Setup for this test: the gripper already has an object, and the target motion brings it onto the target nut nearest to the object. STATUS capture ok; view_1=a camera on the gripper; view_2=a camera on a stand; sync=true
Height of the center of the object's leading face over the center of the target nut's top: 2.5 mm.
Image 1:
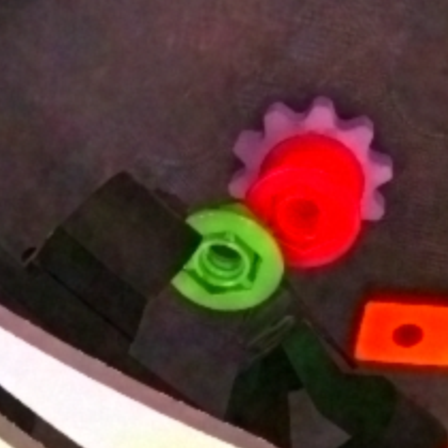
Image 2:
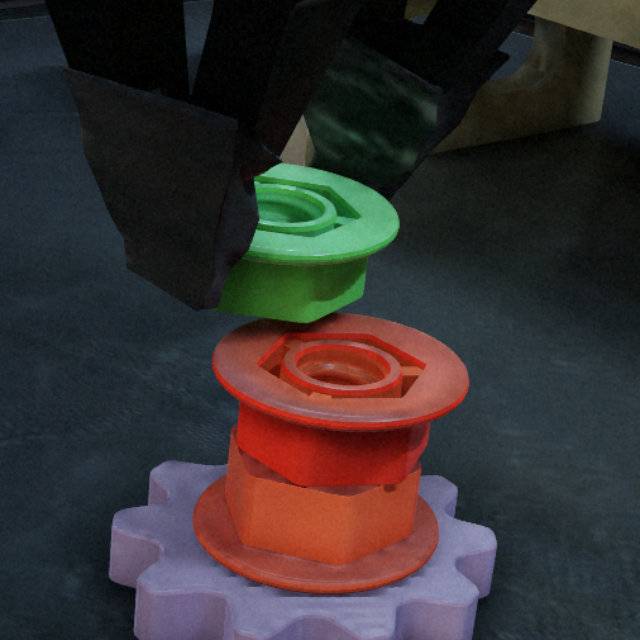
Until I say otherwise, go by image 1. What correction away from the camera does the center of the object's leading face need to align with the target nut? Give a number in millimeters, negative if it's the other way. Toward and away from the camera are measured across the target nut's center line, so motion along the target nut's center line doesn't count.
-12.4
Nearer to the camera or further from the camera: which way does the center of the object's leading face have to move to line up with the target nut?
Nearer
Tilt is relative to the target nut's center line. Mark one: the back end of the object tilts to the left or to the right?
right
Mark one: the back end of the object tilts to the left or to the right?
right
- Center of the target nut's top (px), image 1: (300, 219)
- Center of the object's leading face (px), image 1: (229, 240)
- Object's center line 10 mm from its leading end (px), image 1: (222, 259)
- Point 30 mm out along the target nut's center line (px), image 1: (285, 282)
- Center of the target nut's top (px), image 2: (343, 360)
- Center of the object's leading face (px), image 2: (271, 283)
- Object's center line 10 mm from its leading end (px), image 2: (277, 220)
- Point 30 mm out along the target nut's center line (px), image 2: (367, 150)
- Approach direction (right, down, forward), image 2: [-0.16, 0.92, 0.36]
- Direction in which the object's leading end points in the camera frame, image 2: [-0.17, 0.90, 0.40]
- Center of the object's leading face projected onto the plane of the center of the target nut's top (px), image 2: (269, 299)
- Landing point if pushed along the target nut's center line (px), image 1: (231, 235)
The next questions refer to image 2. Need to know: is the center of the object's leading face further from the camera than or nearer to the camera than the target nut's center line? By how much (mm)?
18.7 mm further
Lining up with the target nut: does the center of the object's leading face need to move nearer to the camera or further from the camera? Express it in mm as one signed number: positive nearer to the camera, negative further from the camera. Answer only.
18.7
